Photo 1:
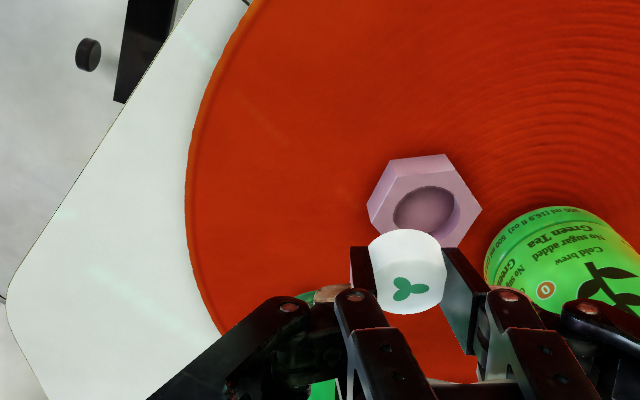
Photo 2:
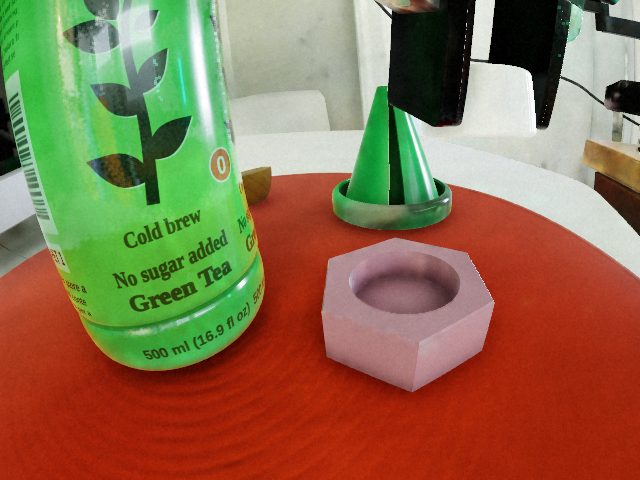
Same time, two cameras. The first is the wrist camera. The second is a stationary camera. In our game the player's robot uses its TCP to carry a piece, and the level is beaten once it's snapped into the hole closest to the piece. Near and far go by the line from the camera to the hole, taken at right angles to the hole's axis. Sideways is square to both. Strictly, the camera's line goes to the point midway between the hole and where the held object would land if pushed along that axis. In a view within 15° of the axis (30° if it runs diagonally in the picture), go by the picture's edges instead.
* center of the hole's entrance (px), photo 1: (426, 216)
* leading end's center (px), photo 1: (402, 257)
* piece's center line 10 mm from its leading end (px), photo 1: (405, 276)
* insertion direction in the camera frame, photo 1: [-0.02, -0.47, 0.88]
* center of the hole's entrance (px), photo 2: (405, 278)
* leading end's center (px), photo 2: (478, 135)
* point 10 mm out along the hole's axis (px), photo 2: (406, 247)
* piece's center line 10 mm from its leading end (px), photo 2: (475, 97)
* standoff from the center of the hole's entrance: 39 mm
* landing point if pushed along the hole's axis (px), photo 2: (466, 268)
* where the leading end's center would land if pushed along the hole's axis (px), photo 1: (386, 208)
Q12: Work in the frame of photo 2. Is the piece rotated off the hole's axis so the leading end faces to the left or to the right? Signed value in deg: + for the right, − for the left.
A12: +4
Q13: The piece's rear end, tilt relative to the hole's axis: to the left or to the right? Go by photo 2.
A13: left
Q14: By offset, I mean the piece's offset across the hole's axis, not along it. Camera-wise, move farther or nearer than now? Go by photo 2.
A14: Nearer
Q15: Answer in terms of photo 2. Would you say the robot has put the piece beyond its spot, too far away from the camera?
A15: Yes
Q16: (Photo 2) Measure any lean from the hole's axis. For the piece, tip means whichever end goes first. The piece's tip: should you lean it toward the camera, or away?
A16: away
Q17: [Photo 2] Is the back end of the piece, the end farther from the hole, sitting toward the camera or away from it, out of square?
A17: Away from it
